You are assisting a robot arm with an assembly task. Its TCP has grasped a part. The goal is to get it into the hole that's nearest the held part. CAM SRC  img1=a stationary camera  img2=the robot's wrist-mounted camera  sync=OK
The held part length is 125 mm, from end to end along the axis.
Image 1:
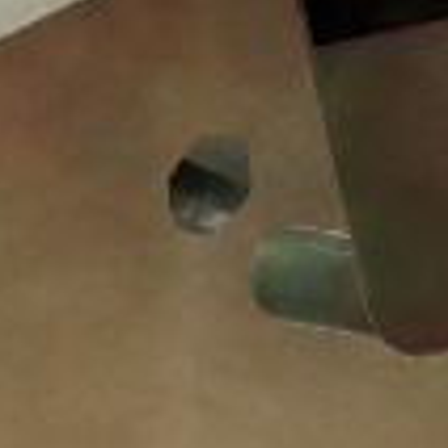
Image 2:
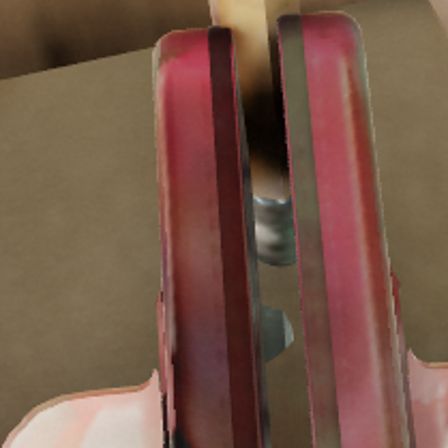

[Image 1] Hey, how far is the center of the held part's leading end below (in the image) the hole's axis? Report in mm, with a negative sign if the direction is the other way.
+3.6
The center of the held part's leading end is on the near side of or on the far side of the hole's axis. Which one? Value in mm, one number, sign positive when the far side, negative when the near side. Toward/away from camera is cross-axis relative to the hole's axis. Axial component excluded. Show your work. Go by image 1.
Image 1: leading end at [280, 272], hole at [210, 184]
Image 2: leading end at [280, 241], hole at [256, 332]
Let g be the gap along the axis, d the offset away from image 1's camera, and s the offset downward in image 1
s ≈ 3.6 mm
In image 1 it looks 6.9 mm out along the axis: 0.7 g + 0.71 d = 6.9
In image 2 it looks 3.3 mm across the axis (right is positive): -0.85 d + 0.53 s = 3.3
Solving: g = 11.5 mm, d = -1.6 mm
=> -1.6
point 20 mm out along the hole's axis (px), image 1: [398, 268]
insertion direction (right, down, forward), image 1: [-0.64, -0.31, 0.70]
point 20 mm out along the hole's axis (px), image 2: [242, 202]
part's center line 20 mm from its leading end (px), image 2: [267, 124]
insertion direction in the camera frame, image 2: [0.11, 0.73, 0.67]
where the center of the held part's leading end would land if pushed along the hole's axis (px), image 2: [286, 313]
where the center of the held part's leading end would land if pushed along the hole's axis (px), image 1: [173, 224]
